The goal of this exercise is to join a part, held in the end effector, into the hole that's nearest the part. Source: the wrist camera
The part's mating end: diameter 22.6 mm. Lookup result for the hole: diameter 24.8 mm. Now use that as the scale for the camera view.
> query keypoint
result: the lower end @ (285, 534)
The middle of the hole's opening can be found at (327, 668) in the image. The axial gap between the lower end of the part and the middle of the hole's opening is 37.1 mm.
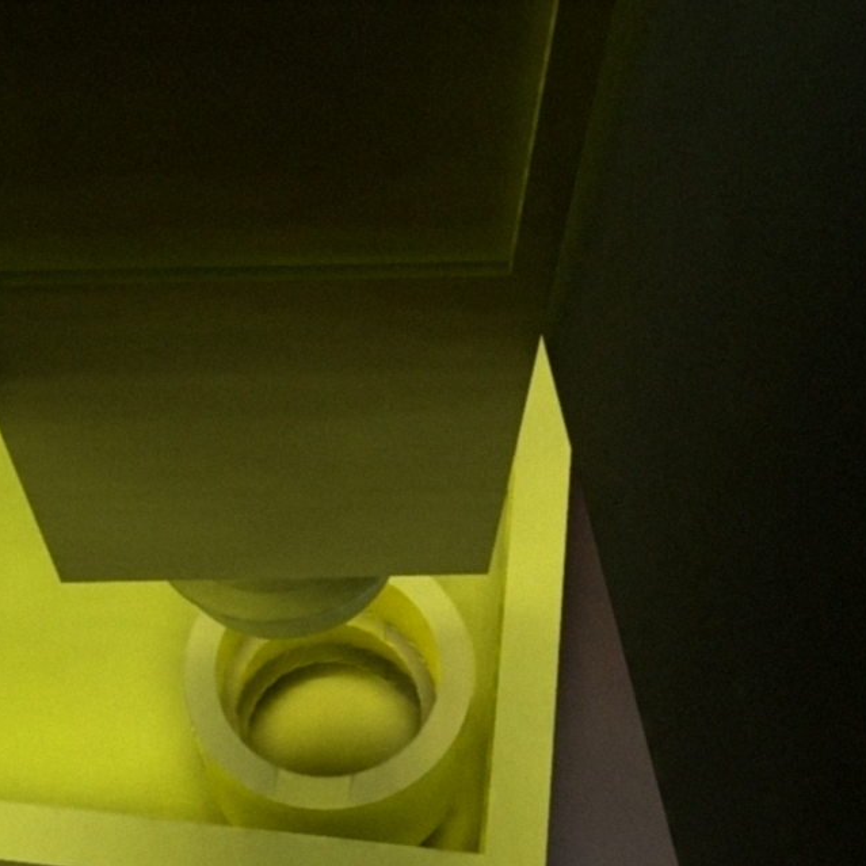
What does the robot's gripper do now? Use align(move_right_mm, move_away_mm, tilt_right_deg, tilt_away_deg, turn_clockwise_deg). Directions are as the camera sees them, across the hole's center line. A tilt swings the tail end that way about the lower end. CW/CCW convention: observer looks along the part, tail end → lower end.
align(2.5, 2.4, -2, 3, 0)

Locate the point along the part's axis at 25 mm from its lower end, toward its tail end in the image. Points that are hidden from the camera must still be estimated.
(275, 393)

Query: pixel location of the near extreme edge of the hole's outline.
(340, 777)

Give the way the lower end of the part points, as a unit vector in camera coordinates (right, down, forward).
[0.01, 0.43, 0.90]

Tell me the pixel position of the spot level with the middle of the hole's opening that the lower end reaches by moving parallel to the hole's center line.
(306, 691)

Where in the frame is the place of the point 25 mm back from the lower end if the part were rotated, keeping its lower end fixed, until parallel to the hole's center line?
(264, 379)

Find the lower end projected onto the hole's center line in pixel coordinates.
(310, 508)
